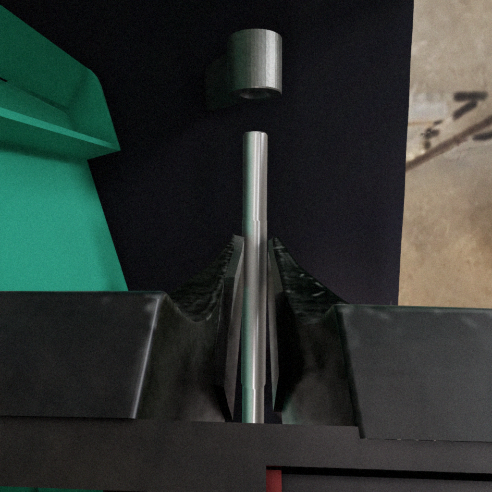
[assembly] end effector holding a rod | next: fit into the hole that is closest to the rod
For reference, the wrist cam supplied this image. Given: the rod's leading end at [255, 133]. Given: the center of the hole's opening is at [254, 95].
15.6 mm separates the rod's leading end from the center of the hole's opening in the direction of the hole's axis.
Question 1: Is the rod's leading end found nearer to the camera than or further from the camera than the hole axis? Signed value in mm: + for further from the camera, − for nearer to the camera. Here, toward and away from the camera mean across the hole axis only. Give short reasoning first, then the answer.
Leading end at [255, 133], hole at [254, 95]
Gap along the axis ≈ 15.6 mm
Pushed straight in, it lands at [255, 92]
Its miss has a component of 2.3 px nearer to the camera
Scale that way ≈ 0.65 px/mm
Offset = 2.3 / 0.65 = 3.5 mm
=> -3.5
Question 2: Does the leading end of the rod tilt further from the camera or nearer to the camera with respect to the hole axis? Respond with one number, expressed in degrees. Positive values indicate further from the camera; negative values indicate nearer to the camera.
4
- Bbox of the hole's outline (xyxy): [240, 91, 269, 98]
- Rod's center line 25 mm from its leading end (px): [254, 196]
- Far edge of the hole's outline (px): [254, 98]
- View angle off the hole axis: 76 degrees
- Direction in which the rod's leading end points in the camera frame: [0.01, -1.00, -0.09]
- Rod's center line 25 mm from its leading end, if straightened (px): [255, 196]
